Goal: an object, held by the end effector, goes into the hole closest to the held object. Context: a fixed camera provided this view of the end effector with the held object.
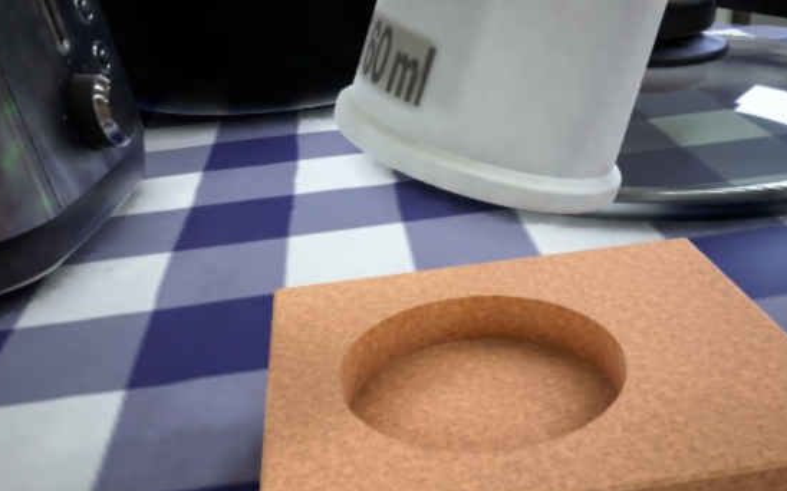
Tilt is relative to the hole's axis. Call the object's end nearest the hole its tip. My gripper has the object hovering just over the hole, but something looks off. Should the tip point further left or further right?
Further right.

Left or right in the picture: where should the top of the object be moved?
Left

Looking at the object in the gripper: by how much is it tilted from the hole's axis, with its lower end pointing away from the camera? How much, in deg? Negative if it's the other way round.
-1.4

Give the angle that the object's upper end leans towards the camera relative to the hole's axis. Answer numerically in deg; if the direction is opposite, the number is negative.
-1.4

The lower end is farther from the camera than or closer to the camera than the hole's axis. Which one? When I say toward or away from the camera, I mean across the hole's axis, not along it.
Farther
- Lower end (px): (474, 152)
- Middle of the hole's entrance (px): (480, 362)
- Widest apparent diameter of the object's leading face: 292 px
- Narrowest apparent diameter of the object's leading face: 80 px
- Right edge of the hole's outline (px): (624, 355)
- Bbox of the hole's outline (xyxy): [337, 295, 626, 452]
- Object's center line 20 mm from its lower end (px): (513, 25)
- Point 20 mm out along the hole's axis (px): (474, 258)
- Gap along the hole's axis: 37.3 mm
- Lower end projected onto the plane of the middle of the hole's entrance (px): (485, 356)
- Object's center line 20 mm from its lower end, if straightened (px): (467, 20)
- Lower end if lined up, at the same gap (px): (468, 157)
